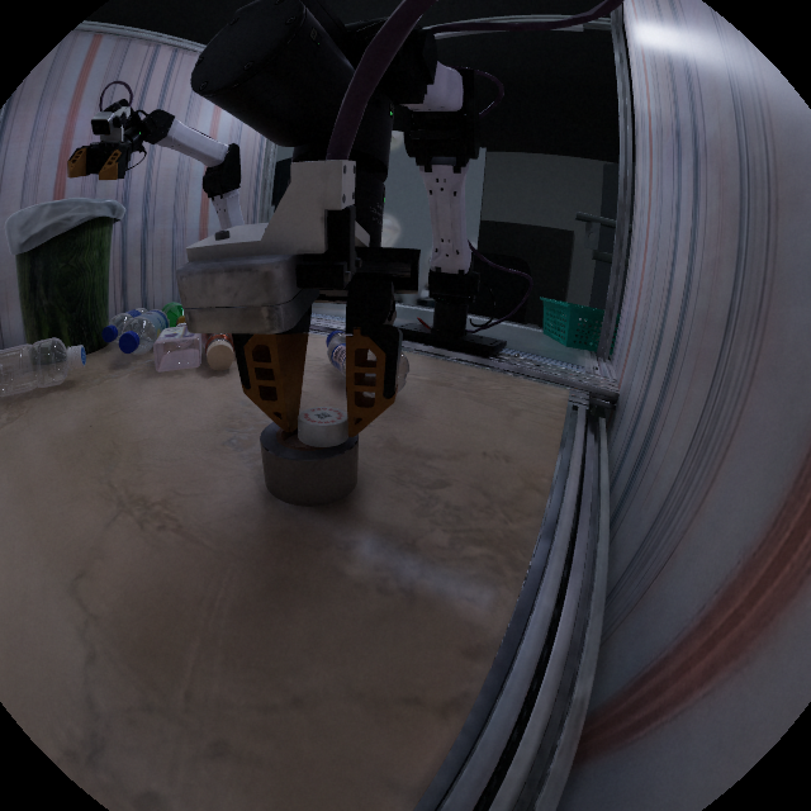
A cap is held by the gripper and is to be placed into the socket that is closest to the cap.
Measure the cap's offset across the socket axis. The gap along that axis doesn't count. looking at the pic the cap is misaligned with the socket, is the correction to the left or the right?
to the left

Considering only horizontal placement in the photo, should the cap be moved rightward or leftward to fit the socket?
It should be moved leftward.

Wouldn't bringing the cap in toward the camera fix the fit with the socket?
No
